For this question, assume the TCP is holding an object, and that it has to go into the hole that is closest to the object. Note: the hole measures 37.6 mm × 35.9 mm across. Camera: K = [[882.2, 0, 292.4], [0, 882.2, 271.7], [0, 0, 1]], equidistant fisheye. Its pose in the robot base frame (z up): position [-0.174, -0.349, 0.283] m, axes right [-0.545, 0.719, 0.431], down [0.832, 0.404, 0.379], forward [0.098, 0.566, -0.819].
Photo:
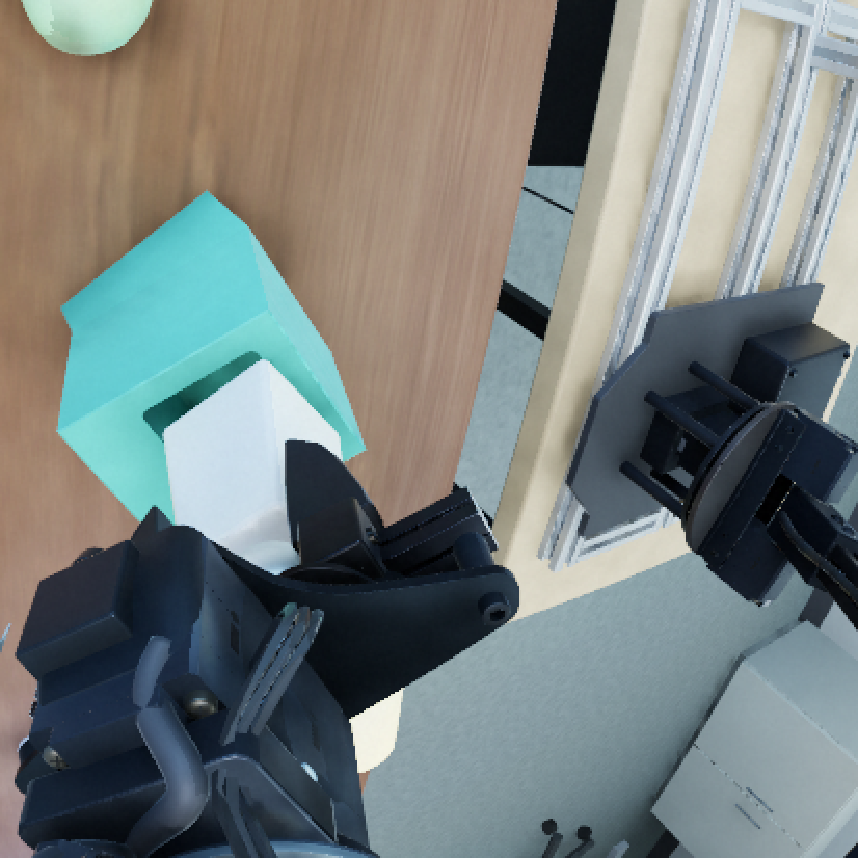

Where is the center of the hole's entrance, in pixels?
(230, 426)
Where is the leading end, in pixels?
(251, 433)
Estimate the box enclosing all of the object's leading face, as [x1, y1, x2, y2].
[159, 354, 341, 504]
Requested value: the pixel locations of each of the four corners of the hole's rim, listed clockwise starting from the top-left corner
(139, 414), (254, 347), (318, 436), (208, 496)
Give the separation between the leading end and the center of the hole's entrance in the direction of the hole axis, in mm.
6.2 mm
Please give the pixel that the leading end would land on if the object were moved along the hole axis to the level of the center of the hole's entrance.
(249, 421)
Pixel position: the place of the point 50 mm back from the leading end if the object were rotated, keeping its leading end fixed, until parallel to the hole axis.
(274, 557)
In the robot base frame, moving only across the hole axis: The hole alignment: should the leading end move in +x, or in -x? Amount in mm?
+x, 4.1 mm
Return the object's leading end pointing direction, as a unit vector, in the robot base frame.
[-0.19, 0.27, -0.94]
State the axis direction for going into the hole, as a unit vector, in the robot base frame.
[-0.18, 0.24, -0.95]
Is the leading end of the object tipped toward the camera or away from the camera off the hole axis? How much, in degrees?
away, 1°
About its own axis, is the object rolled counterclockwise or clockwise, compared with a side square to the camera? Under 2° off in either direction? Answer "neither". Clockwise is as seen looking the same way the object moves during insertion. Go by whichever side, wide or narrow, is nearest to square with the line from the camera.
counterclockwise
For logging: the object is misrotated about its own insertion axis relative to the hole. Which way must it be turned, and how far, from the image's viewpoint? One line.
clockwise 8 degrees
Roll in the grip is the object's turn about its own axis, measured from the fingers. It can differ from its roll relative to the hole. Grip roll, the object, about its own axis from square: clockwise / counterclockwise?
counterclockwise
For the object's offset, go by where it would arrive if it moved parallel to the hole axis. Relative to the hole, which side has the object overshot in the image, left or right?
Right
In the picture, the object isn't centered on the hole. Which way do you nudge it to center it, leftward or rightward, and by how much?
Leftward, 5.6 mm
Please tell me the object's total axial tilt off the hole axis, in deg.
2°
